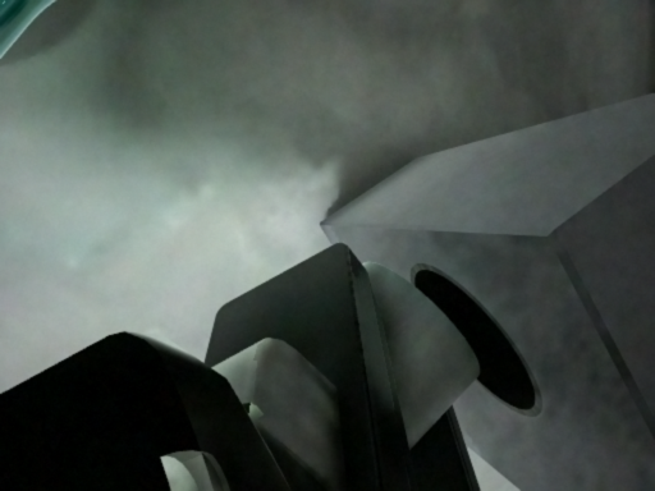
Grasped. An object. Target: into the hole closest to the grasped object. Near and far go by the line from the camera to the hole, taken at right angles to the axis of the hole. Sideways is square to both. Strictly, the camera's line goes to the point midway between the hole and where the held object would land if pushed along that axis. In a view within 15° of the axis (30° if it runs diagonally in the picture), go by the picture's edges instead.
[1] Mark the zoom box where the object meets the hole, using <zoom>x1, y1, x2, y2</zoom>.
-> <zoom>220, 110, 590, 480</zoom>
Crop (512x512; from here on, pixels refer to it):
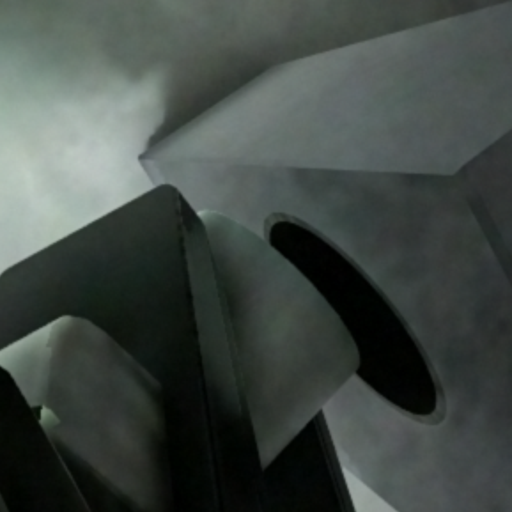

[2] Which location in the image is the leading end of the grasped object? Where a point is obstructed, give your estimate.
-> (273, 289)

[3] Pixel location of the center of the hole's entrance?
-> (344, 316)

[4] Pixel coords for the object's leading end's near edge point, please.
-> (295, 265)

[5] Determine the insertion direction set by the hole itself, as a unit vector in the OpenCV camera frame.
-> [0.81, -0.55, 0.19]

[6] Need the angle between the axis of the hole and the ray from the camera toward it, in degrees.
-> 73°

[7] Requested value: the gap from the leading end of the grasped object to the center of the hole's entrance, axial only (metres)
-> 0.0043 m

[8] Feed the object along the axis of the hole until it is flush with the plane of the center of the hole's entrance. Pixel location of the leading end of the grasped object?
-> (304, 266)

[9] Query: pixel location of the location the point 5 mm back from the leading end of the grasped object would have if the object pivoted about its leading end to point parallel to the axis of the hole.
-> (236, 317)

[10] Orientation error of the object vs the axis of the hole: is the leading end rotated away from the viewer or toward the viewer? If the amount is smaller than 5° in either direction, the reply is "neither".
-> neither

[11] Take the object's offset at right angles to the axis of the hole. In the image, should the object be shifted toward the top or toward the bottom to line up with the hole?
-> Toward the bottom

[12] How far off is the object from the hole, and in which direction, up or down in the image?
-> 6.6 mm up

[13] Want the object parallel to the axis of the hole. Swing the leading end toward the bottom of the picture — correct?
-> yes

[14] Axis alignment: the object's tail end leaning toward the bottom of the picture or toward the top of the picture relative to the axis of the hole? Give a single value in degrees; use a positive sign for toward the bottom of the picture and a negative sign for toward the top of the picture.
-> 8
